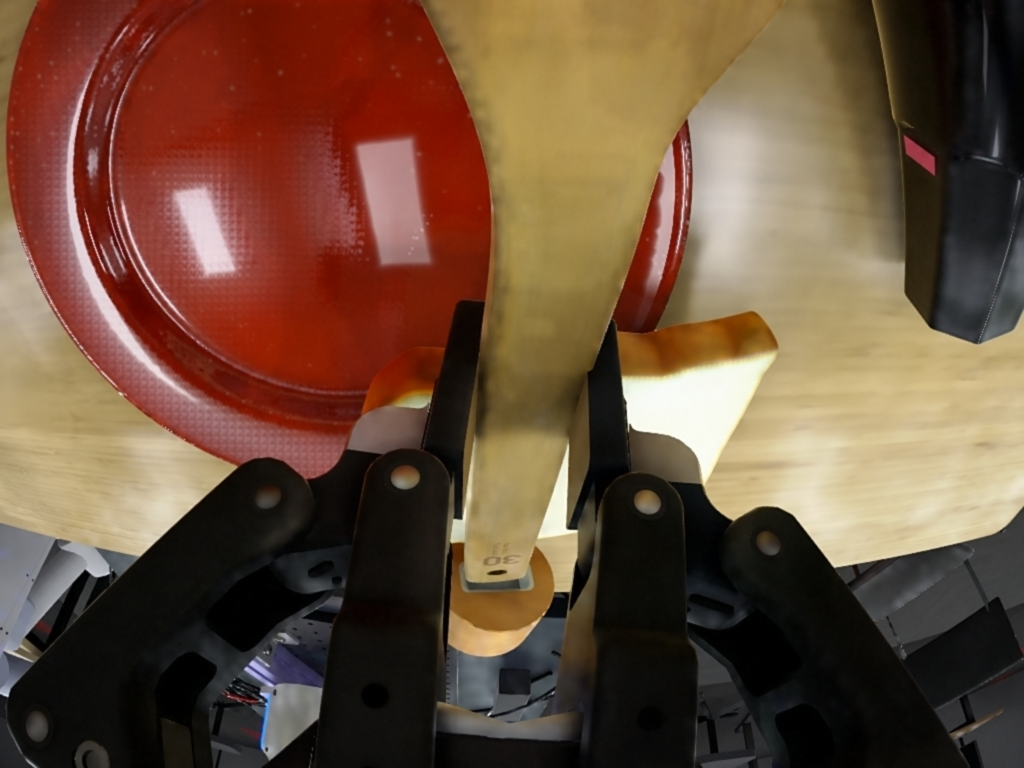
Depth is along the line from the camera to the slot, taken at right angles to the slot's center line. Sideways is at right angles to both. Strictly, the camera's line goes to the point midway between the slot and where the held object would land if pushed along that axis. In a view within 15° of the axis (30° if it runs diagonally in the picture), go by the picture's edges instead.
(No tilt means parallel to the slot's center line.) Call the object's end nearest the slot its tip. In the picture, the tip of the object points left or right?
right
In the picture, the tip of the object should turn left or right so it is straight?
left
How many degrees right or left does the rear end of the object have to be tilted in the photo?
5° right.
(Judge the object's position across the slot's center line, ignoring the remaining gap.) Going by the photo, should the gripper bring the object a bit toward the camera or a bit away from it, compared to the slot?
A bit away from the camera, 7.5 mm.
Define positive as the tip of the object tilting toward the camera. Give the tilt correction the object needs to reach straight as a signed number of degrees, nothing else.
15
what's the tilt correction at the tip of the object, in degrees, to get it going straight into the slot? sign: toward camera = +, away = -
+15°
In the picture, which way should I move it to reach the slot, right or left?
right
